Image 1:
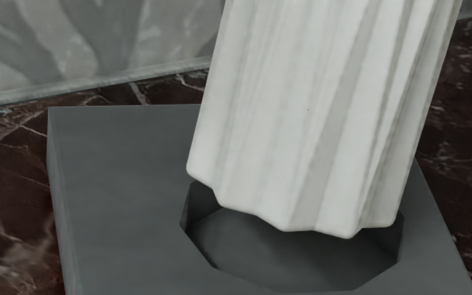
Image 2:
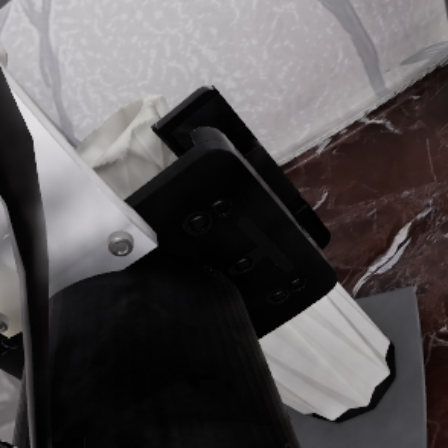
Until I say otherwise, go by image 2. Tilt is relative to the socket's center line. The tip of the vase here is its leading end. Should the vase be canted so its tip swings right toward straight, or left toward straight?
Left
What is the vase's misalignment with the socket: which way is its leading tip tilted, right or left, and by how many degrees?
Right, 7 degrees
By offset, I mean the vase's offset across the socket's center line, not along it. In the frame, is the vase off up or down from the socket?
down
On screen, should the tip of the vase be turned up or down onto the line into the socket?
up
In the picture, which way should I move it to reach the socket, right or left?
left
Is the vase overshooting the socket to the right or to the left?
right
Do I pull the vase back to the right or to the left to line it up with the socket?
left
